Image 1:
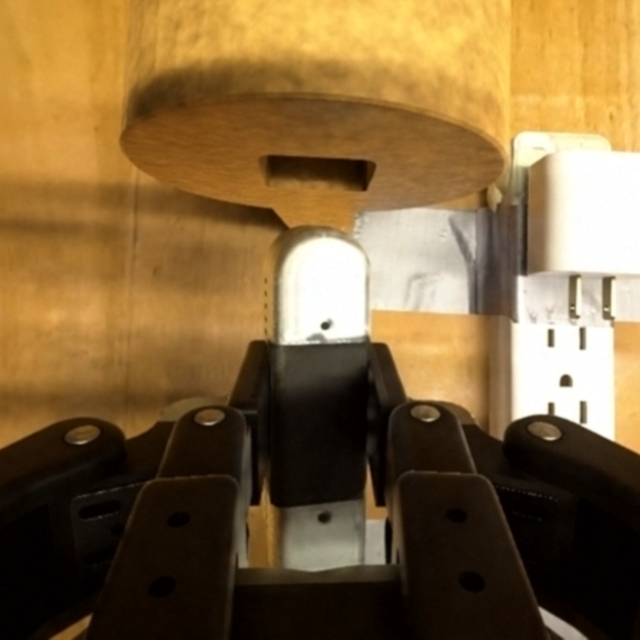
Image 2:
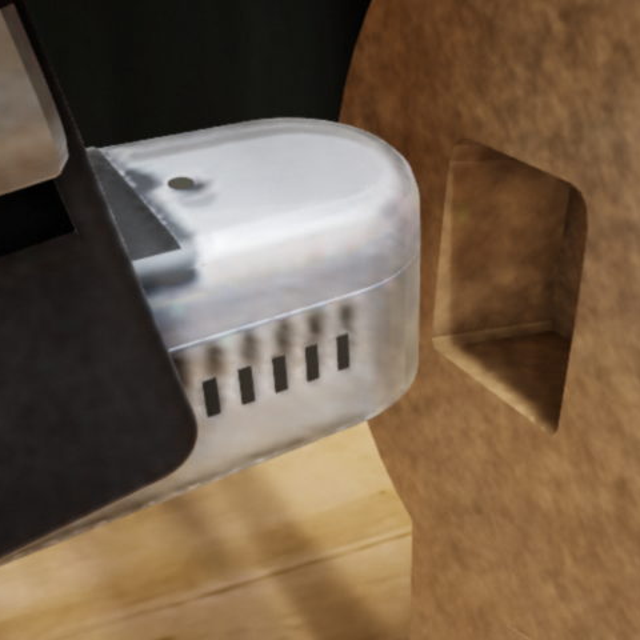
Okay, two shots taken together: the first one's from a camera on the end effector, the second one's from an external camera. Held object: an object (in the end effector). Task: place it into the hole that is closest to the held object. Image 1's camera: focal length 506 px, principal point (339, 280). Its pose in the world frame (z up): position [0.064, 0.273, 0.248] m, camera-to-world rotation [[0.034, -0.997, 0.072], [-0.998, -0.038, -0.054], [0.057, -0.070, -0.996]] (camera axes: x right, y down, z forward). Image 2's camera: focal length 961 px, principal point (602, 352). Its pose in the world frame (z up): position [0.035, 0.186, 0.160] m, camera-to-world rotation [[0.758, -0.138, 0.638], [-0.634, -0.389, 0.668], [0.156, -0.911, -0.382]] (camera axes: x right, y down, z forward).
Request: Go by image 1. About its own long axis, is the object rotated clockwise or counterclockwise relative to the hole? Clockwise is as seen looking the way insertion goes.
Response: Clockwise

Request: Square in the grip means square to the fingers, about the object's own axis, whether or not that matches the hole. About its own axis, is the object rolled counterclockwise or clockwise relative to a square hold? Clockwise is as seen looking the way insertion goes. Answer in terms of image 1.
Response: Clockwise

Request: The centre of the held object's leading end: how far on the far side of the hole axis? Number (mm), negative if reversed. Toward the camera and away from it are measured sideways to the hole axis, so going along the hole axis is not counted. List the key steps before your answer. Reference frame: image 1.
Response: Image 1: leading end at (315, 225), hole at (317, 175)
Image 2: leading end at (403, 244), hole at (502, 279)
Let g be the gap along the axis, d the offset away from image 1's camera, and s the offset to the right in image 1
s ≈ 0.1 mm
In image 1 it looks 11.7 mm out along the axis: 0.96 g + 0.27 d = 11.7
In image 2 it looks -4.9 mm across the axis (down is positive): 0.92 d + 0.39 s = -4.9
Solving: g = 13.7 mm, d = -5.4 mm
So: -5.4

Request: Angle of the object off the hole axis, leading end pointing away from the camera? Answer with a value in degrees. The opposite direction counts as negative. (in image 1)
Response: -11

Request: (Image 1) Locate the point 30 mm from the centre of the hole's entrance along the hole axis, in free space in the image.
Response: (312, 294)

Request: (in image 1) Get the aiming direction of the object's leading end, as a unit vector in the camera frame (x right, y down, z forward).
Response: [0.01, -0.99, -0.11]

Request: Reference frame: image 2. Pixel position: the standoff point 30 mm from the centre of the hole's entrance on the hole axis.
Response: (251, 306)

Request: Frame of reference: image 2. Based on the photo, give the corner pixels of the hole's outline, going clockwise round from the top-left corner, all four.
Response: (451, 130), (595, 193), (556, 439), (430, 345)

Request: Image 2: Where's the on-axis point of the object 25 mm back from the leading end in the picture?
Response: (166, 312)

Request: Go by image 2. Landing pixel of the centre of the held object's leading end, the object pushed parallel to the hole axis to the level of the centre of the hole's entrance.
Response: (507, 237)

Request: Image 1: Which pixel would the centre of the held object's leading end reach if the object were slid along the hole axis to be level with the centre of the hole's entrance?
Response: (317, 169)

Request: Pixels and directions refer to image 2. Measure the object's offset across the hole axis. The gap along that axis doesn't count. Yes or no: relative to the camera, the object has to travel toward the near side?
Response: No

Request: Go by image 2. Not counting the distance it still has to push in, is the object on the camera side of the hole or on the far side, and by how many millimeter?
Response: On the camera side, 2.1 mm.

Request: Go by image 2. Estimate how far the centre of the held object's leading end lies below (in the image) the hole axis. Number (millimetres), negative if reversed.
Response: -4.9

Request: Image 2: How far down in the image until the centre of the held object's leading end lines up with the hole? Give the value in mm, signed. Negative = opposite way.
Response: 4.9
